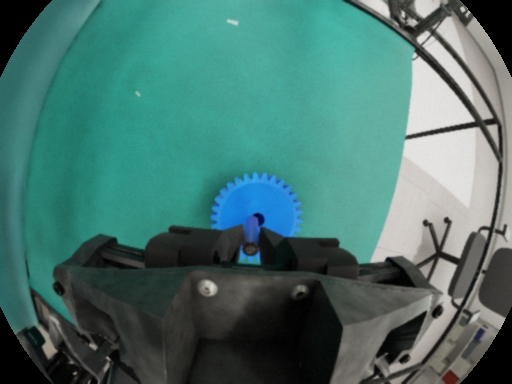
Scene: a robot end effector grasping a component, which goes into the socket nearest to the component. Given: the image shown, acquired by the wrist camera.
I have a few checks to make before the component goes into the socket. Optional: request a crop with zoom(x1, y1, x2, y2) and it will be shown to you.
zoom(210, 180, 310, 280)
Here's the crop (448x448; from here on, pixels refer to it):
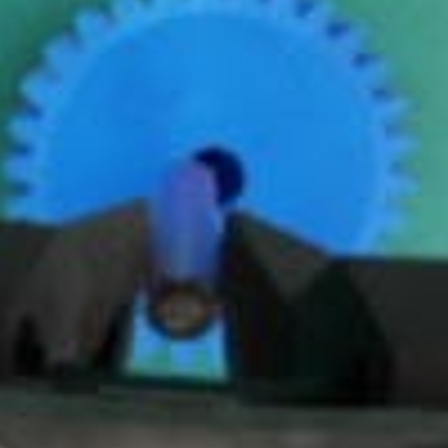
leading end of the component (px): (187, 184)
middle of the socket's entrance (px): (212, 178)
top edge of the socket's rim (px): (212, 149)
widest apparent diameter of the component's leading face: 57 px
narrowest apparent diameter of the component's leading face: 52 px
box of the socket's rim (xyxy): [182, 149, 242, 208]
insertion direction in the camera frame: [-0.07, -0.08, 0.99]
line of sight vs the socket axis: 13 degrees
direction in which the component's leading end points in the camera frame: [0.00, -0.23, 0.97]
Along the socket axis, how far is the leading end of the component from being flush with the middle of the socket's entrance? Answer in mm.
Unclear when looking along the axis: about 6 to 27 mm. A side view would help.
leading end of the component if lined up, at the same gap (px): (217, 193)
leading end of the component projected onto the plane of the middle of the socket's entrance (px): (184, 170)
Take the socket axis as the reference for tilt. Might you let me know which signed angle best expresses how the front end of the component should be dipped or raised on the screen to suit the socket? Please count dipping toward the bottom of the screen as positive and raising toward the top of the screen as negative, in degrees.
+9°
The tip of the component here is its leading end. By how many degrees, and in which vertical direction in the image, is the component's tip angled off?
9° up
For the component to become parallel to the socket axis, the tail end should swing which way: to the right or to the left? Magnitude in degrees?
right, 4 degrees
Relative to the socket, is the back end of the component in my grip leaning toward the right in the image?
No
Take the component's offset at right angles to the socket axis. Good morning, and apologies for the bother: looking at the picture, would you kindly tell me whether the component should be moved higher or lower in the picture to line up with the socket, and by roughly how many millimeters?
Lower, by 2.2 mm
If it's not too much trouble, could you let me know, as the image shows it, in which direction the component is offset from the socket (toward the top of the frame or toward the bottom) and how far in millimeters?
Toward the top of the frame, 2.2 mm
